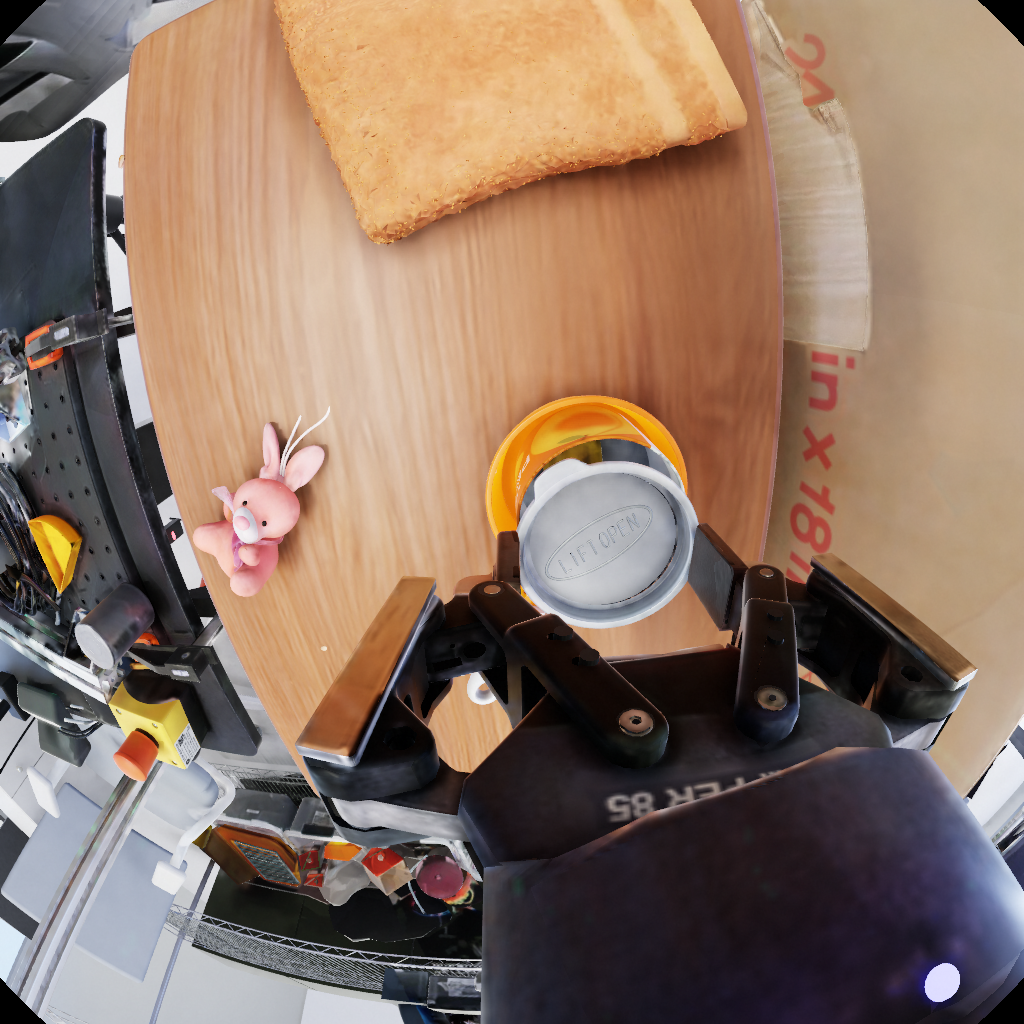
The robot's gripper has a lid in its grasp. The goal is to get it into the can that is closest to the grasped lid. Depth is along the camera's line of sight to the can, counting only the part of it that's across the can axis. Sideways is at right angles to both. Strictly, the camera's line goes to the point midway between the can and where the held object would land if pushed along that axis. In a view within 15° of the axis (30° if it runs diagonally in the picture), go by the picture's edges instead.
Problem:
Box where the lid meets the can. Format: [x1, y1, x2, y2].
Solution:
[450, 410, 790, 750]
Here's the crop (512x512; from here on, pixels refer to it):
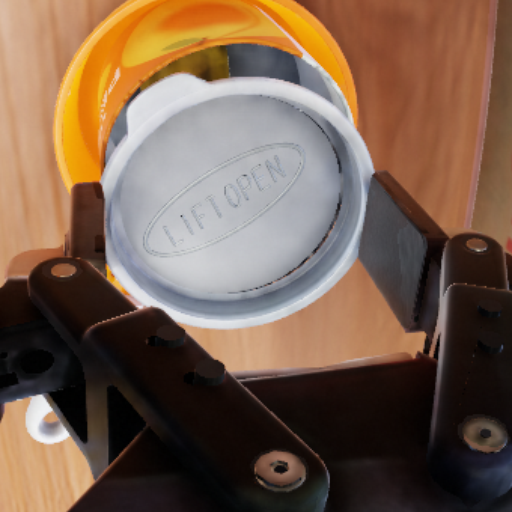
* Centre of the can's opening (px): (232, 165)
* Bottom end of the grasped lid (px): (233, 198)
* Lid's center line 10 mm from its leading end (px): (240, 218)
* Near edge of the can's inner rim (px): (185, 52)
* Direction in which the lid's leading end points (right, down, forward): [-0.01, -0.42, 0.91]
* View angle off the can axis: 27 deg
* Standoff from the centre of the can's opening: 5.0 mm
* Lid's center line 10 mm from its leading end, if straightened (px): (240, 218)

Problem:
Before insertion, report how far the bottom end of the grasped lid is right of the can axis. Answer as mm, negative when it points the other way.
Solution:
-2.8

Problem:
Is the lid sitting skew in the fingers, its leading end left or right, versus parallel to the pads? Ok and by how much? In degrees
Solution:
0 deg

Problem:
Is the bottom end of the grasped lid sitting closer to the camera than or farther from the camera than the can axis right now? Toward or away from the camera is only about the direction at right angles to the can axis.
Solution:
Farther

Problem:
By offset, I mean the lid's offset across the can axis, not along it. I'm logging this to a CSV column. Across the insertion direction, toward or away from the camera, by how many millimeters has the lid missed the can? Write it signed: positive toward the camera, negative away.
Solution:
-5.7
